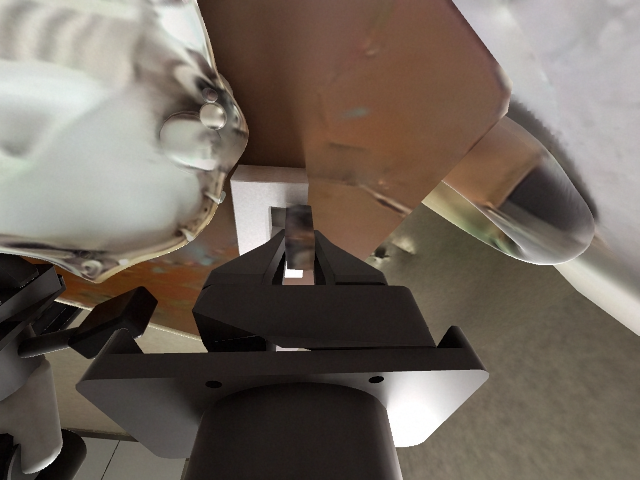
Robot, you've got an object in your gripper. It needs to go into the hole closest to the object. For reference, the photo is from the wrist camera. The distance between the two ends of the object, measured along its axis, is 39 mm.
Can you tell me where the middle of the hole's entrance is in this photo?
[283, 226]

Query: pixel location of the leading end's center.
[298, 221]

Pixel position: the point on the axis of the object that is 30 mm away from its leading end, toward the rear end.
[300, 243]

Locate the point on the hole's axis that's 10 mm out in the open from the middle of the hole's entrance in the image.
[283, 233]

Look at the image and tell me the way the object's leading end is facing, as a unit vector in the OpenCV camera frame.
[-0.11, -0.53, 0.84]

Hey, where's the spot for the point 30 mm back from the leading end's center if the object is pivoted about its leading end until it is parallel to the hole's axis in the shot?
[300, 244]

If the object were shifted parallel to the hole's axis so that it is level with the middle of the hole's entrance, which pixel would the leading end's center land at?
[298, 220]

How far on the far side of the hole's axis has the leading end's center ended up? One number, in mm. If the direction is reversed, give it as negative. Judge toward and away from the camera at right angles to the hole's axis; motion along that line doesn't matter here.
-5

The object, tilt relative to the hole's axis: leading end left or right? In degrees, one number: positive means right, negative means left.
-0.2
